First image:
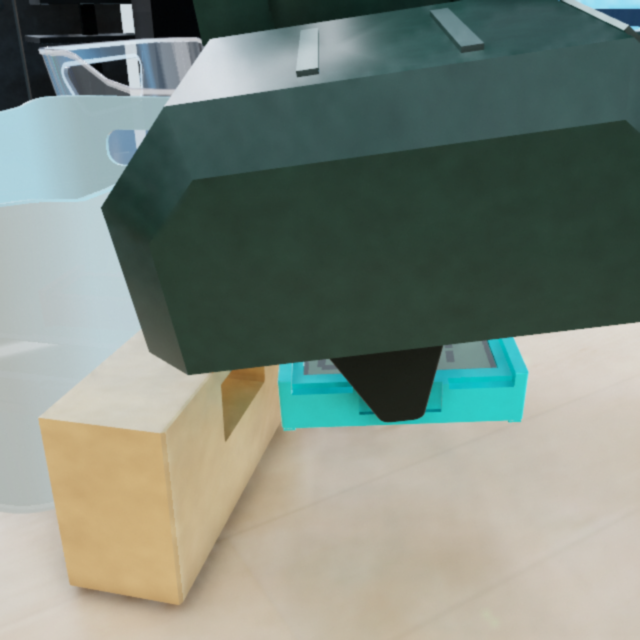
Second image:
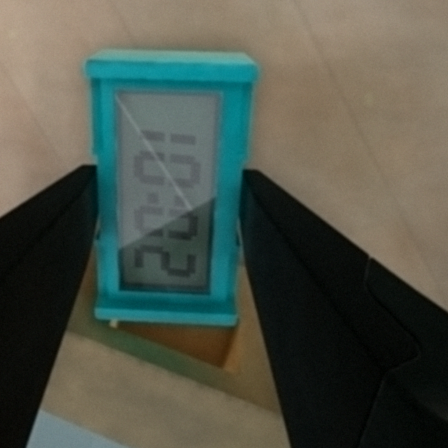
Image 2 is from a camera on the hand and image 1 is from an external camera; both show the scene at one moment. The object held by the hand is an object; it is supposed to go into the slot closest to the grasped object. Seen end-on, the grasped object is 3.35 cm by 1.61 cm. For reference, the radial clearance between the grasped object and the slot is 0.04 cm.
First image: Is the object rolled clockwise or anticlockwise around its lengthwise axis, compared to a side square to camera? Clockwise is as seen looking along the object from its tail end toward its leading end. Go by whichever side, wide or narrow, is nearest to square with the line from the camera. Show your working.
Across its leading end, its midline runs from (280, 344) to (284, 392)
Square to the camera, that would run from (281, 339) to (283, 398)
So it's rolled about 36° anticlockwise
=> Anticlockwise
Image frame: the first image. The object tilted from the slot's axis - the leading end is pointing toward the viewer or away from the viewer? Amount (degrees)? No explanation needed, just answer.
Toward, 10 deg
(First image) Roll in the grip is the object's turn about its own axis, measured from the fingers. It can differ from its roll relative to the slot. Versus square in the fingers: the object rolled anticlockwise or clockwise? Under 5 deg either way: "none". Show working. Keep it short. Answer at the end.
Across its leading end, its midline runs from (280, 344) to (284, 392)
Square in the fingers, that would run from (280, 345) to (284, 392)
So it's rolled about 1° clockwise
=> none
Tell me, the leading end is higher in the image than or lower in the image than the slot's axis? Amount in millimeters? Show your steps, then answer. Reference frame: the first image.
Leading end at (282, 369), slot at (245, 382)
Gap along the axis ≈ 9.2 mm
Pushed straight in, it lands at (250, 365)
Its miss has a component of 17.4 px toward the top of the picture
Scale that way ≈ 3.65 px/mm
Offset = 17.4 / 3.65 = 4.8 mm
=> Higher, 4.8 mm
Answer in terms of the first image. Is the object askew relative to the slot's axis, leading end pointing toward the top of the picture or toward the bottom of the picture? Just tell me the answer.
Down
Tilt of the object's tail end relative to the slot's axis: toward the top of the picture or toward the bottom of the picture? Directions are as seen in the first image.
Up
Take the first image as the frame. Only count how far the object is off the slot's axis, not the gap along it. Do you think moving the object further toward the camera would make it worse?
No
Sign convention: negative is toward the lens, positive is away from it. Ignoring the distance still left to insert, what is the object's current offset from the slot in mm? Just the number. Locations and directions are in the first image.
3.3
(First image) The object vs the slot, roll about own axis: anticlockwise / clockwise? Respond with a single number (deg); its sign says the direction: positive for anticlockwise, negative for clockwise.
9
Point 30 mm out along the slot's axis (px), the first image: (353, 394)
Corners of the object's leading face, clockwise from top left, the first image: (283, 312), (287, 358), (282, 432), (277, 382)
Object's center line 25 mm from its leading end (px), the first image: (373, 365)
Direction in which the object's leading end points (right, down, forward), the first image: [-1.00, 0.04, 0.02]
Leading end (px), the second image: (167, 295)
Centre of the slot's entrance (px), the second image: (179, 321)
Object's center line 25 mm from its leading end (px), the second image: (168, 210)
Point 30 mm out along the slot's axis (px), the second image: (209, 229)
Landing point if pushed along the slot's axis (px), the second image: (158, 322)
